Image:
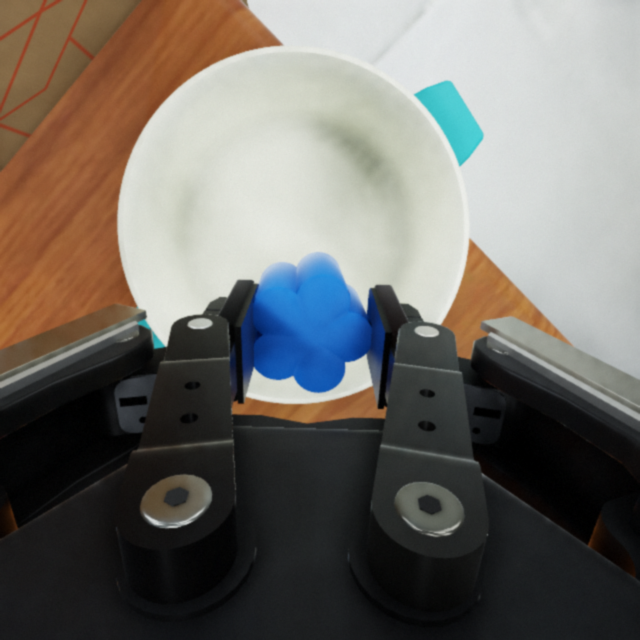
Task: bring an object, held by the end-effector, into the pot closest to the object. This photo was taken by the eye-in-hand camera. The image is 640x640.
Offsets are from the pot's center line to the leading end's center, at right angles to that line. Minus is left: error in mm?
3 mm
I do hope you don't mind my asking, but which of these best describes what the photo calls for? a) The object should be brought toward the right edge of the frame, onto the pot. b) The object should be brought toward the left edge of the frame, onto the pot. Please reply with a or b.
b
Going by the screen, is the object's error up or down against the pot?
The error is down on the screen.
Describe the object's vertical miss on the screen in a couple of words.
Too far down
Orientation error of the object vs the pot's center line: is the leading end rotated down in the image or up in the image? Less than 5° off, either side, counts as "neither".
Up
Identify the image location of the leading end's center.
(307, 301)
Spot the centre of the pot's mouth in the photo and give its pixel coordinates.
(297, 237)
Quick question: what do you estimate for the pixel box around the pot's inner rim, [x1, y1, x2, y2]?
[124, 53, 463, 398]
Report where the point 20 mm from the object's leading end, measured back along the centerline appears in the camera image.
(308, 319)
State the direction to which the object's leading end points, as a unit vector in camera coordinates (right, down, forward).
[-0.04, -0.33, 0.94]
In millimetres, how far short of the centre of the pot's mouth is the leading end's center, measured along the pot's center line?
Can't tell exactly when looking along the axis: about 0 to 15 mm. A look from the side would help.
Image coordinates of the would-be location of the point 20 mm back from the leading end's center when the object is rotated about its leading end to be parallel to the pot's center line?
(308, 310)
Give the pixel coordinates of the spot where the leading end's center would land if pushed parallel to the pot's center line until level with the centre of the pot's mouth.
(306, 299)
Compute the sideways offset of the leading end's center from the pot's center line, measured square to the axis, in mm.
24
